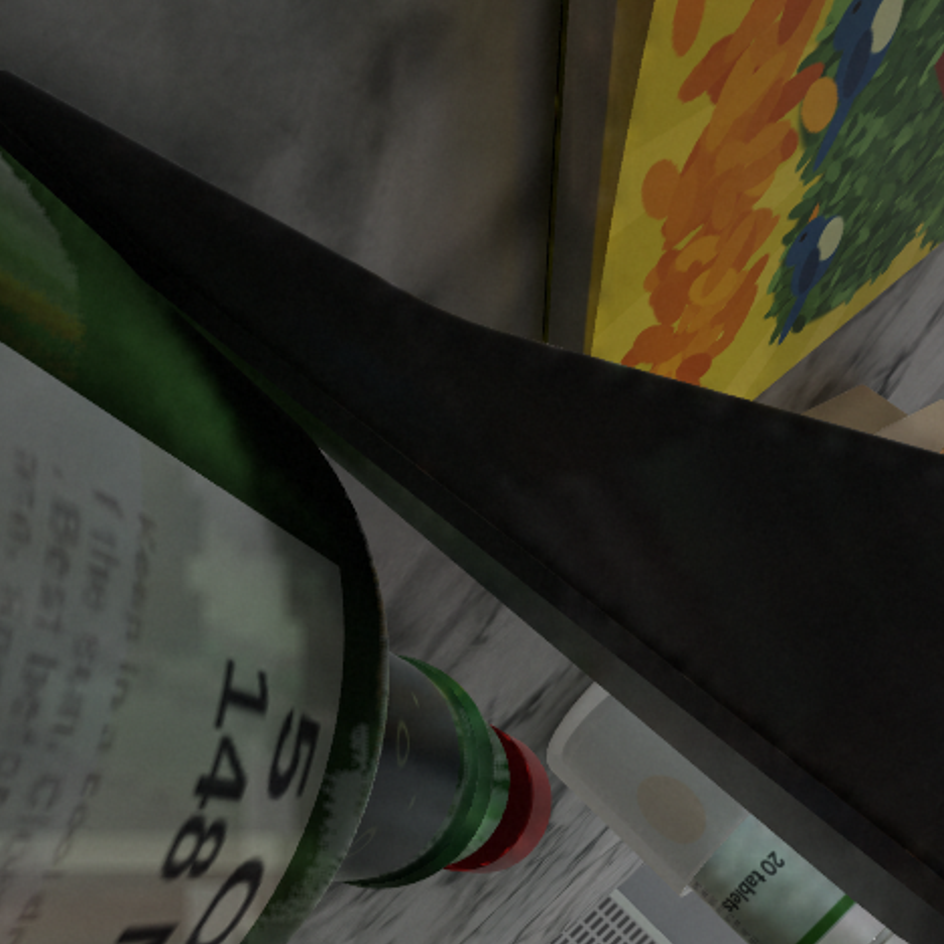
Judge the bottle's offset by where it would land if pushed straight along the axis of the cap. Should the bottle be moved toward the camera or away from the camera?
away from the camera
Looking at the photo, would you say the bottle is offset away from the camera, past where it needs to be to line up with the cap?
No
